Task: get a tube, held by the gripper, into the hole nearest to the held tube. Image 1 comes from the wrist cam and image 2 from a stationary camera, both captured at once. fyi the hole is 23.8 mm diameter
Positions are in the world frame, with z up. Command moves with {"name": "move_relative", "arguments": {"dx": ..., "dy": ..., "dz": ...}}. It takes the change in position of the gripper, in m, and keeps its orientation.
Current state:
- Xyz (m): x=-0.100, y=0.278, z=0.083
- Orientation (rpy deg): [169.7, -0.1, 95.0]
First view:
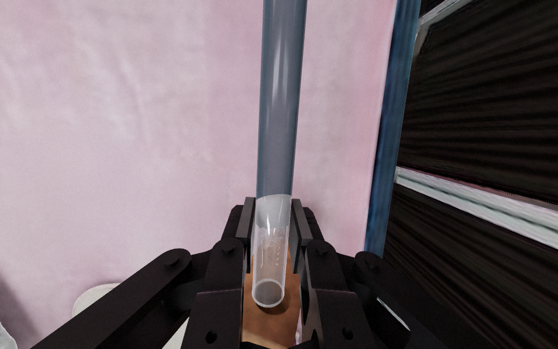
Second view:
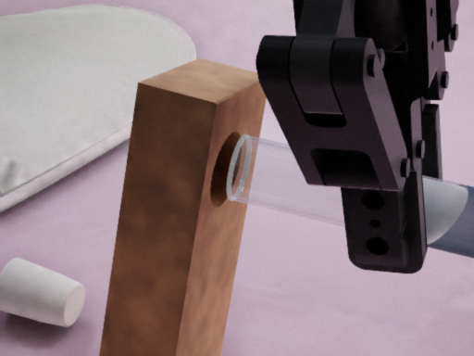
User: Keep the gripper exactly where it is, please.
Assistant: {"name": "move_relative", "arguments": {"dx": 0.000, "dy": 0.000, "dz": 0.000}}
